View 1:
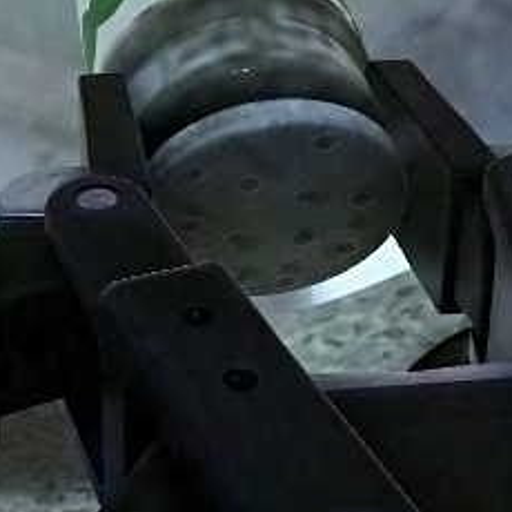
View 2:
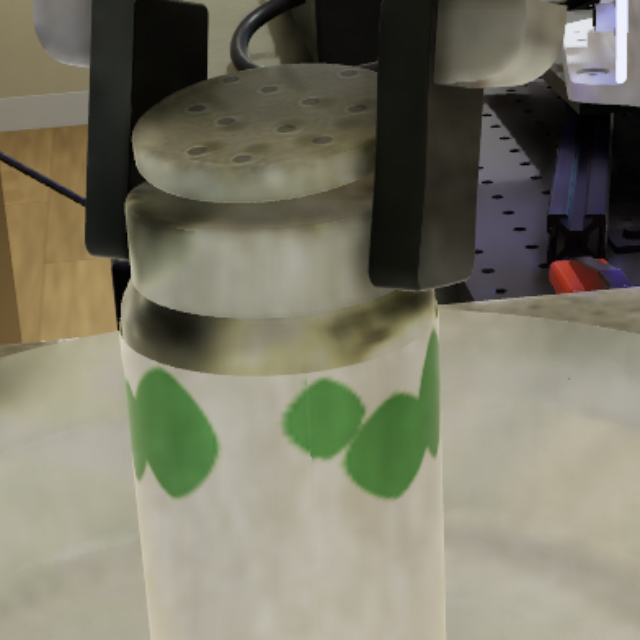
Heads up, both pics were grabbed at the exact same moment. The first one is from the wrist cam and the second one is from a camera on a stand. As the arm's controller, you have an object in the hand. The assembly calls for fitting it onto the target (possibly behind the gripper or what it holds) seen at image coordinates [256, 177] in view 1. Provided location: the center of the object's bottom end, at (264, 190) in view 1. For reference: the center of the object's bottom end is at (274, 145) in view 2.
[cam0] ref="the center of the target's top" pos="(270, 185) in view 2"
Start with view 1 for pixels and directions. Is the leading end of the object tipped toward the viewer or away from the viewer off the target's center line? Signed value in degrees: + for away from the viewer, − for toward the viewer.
-8
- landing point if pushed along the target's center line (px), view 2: (276, 181)
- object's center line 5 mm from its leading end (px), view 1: (271, 218)
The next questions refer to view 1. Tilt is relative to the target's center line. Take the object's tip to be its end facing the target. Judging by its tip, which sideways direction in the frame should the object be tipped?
Left
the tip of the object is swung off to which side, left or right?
right
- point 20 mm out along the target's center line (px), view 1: (288, 279)
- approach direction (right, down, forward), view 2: [0.06, 0.92, 0.38]
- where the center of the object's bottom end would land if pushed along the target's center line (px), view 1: (257, 166)
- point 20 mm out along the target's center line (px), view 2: (261, 41)
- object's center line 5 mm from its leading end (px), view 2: (269, 111)
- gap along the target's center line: 5.1 mm
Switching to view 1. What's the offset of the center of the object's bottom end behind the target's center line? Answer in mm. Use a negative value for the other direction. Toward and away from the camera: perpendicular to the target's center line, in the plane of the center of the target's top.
-2.0
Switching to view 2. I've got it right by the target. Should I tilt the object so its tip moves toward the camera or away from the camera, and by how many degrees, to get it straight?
Tip toward the camera, 7°
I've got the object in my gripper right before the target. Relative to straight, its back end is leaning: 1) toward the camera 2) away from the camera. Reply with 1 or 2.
1
